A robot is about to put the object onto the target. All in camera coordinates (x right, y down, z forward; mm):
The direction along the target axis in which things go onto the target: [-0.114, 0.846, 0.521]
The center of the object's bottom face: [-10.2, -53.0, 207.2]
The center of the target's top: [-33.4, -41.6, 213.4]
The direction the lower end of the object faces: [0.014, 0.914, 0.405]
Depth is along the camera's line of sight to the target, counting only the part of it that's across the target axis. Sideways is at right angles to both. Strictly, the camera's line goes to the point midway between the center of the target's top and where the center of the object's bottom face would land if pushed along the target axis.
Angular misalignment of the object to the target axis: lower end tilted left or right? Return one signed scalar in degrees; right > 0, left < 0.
7
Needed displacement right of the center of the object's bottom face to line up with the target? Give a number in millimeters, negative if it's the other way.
-22
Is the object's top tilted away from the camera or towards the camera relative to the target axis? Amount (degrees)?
8° away
